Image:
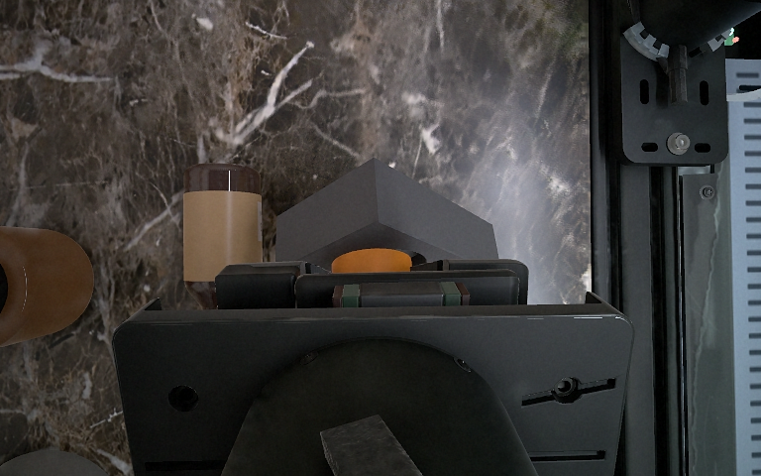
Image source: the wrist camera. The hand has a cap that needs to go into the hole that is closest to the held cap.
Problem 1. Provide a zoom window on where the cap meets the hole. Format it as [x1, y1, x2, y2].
[250, 70, 490, 310]
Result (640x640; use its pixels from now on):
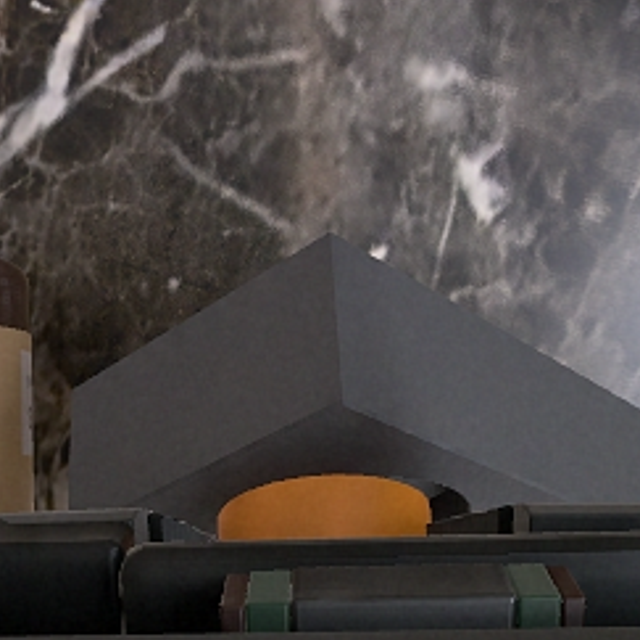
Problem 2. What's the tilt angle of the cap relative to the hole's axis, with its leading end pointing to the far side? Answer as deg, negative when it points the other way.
-1
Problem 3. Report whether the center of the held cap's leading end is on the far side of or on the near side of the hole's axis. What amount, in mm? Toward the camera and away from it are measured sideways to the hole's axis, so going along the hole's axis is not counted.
near side, 16.0 mm
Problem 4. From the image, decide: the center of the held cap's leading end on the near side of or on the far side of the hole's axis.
near side
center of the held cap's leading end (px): (324, 516)
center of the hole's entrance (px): (362, 520)
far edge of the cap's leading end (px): (328, 550)
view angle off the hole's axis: 69°
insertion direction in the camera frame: [-0.07, -0.91, 0.42]
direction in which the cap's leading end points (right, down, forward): [-0.07, -0.91, 0.40]
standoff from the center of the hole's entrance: 5.0 mm
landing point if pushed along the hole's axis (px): (322, 486)
